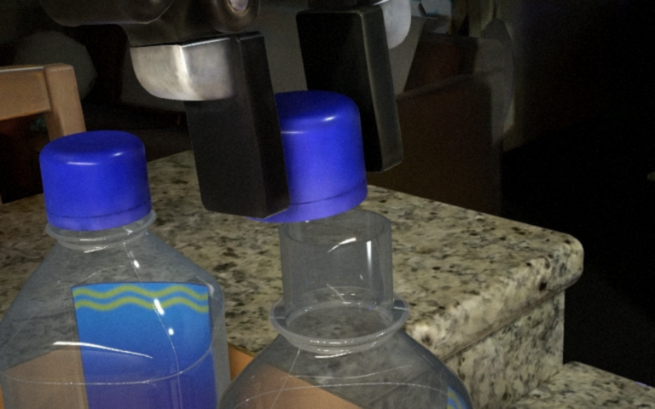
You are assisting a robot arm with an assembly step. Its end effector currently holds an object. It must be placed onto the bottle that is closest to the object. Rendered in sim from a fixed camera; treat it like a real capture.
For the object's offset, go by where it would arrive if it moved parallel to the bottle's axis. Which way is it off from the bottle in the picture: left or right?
Left
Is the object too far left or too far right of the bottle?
left
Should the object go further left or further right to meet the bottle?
right
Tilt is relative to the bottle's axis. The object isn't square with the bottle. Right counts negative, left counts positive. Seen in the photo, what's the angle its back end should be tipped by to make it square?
-3°
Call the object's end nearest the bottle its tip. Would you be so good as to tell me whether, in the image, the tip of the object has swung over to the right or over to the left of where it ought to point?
It has swung 3° over to the right.
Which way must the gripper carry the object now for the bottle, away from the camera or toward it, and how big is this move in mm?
Toward the camera, 4.0 mm.
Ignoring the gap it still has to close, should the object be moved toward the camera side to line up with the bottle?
Yes
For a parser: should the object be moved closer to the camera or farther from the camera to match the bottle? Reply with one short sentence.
It should be moved closer to the camera.
